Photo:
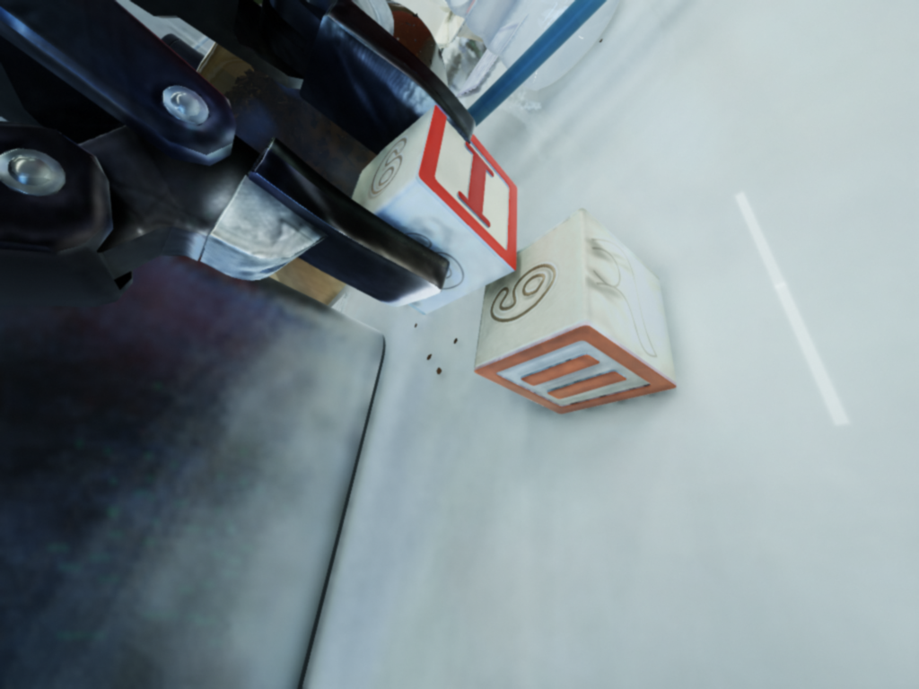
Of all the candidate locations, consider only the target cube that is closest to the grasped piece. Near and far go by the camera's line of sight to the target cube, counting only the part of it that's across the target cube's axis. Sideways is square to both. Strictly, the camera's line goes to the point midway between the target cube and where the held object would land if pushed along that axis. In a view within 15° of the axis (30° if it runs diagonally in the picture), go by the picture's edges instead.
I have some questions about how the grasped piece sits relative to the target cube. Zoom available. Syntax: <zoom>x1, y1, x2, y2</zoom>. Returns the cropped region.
<zoom>300, 140, 660, 500</zoom>
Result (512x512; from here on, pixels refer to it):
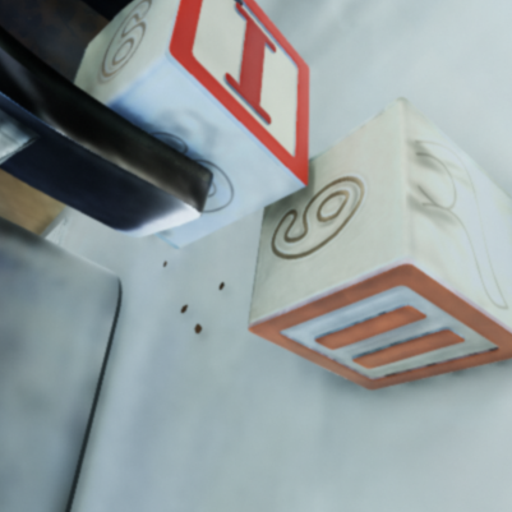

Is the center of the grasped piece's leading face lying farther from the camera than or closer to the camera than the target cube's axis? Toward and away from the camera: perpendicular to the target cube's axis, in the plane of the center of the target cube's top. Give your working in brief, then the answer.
Leading end at [243, 161], target cube at [320, 216]
Gap along the axis ≈ 5.6 mm
Pushed straight on, it lands at [265, 176]
Its miss has a component of 67.3 px farther from the camera
Scale that way ≈ 2.79 px/mm
Offset = 67.3 / 2.79 = 24.1 mm
=> farther

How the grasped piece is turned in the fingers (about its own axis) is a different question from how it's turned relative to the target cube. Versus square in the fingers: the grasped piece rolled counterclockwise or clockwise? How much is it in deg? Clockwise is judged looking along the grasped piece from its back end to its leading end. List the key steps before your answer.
Across its leading end, its midline runs from [187, 193] to [310, 121]
Square in the fingers, that would run from [190, 180] to [308, 137]
So it's rolled about 13° counterclockwise
=> counterclockwise, 13°

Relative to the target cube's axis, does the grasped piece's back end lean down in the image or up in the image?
up

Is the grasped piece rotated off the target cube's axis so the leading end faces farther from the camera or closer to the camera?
farther

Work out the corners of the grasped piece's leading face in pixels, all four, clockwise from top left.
[196, 142], [312, 65], [308, 187], [176, 252]

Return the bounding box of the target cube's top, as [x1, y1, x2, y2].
[243, 92, 409, 330]

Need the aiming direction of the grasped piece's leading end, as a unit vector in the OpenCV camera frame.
[0.68, 0.43, 0.59]

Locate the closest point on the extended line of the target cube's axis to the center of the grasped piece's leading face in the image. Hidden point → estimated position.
[294, 198]

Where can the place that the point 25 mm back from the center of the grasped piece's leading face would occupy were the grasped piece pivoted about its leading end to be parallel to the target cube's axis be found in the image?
[128, 80]
